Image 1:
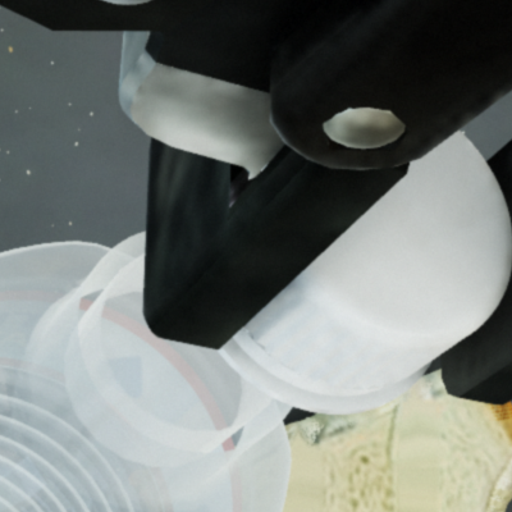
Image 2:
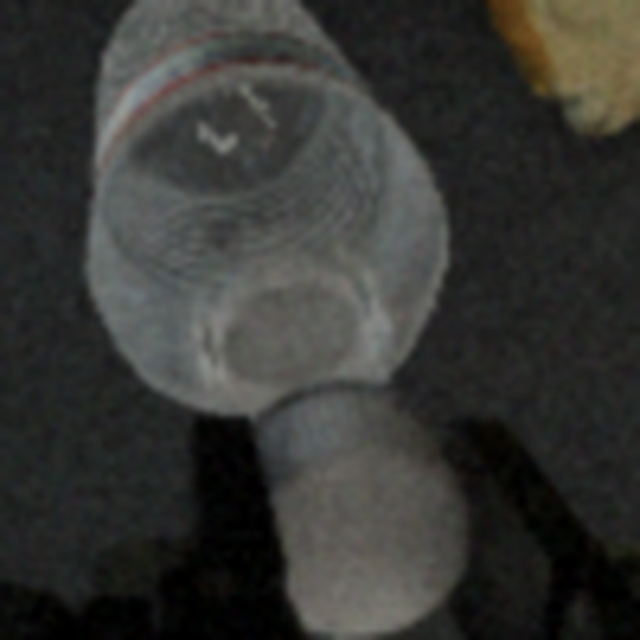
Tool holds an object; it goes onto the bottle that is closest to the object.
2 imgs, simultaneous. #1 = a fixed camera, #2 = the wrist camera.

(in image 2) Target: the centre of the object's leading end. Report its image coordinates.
[336, 478]
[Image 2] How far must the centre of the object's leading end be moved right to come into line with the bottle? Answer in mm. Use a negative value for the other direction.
-0.3
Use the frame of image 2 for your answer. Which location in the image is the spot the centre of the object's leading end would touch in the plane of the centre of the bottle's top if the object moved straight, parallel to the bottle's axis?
[307, 386]
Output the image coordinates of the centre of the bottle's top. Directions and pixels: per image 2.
[296, 358]
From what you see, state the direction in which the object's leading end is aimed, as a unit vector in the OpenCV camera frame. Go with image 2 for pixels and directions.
[0.01, -0.35, 0.94]
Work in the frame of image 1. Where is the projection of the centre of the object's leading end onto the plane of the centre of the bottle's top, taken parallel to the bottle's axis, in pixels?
[210, 376]
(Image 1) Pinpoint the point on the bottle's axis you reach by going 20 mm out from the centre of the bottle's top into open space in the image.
[266, 268]
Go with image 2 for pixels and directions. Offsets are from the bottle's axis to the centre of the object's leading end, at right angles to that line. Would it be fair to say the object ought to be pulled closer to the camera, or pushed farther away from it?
pulled
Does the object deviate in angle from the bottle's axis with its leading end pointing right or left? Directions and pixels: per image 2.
left
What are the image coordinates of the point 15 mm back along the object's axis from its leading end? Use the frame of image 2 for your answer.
[358, 539]
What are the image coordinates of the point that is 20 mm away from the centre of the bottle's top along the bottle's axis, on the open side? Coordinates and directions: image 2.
[315, 419]
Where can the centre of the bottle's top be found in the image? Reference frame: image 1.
[196, 337]
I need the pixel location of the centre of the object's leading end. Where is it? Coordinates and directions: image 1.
[314, 281]
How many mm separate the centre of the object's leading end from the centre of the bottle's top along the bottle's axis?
27.8 mm
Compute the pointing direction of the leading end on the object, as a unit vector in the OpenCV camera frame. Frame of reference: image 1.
[-0.50, 0.36, 0.79]
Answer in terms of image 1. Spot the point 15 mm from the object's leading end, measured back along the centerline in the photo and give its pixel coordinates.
[389, 215]
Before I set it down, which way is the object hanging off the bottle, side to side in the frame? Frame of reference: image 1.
Right
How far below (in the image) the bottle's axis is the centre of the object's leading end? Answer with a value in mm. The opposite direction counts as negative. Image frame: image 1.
4.3
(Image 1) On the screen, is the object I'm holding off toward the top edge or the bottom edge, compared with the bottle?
bottom
